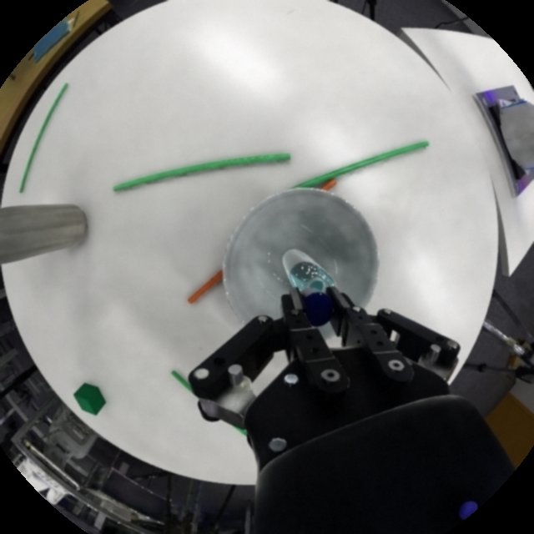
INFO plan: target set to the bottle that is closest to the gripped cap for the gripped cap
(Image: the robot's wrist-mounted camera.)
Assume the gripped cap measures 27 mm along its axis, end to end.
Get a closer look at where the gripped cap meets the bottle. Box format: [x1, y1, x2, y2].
[260, 250, 360, 350]
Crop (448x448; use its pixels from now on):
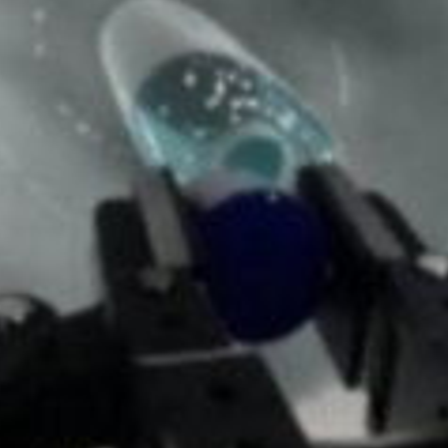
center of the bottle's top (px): [248, 160]
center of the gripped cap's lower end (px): [223, 234]
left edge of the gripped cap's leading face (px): [156, 235]
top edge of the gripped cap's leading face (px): [225, 167]
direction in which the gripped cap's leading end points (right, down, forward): [-0.01, -0.05, 1.00]
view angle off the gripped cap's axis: 16.7 degrees
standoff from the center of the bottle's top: 19.4 mm
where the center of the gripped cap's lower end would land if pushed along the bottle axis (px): [204, 198]

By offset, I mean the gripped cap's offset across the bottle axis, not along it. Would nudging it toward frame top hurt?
No

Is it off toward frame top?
No

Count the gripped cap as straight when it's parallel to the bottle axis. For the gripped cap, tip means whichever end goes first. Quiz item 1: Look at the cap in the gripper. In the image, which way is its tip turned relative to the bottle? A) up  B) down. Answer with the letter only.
B

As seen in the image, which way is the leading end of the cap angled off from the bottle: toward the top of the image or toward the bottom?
bottom
